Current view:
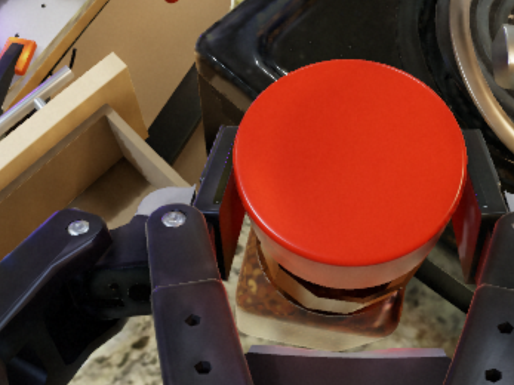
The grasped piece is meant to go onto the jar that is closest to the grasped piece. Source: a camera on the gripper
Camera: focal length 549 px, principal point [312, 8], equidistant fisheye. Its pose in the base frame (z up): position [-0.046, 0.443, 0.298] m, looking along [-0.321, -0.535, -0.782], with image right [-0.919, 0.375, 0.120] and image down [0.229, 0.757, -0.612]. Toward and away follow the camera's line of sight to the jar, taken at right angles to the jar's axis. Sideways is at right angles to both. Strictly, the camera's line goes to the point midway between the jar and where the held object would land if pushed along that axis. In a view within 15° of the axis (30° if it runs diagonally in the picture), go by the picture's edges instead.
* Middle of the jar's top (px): [351, 219]
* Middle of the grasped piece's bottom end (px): [348, 194]
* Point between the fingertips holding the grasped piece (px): [349, 153]
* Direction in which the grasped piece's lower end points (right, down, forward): [0.04, 0.63, 0.77]
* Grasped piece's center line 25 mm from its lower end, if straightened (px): [367, 161]
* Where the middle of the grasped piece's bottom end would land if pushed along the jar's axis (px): [344, 202]

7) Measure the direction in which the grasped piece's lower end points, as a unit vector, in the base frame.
[-0.14, 0.08, -0.99]

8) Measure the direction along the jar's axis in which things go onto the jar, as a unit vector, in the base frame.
[0.00, 0.00, -1.00]

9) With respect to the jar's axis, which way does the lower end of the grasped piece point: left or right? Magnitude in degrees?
Right, 8°

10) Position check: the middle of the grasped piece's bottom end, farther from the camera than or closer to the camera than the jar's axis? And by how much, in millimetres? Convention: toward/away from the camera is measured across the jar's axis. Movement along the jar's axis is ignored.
Farther, 3.3 mm
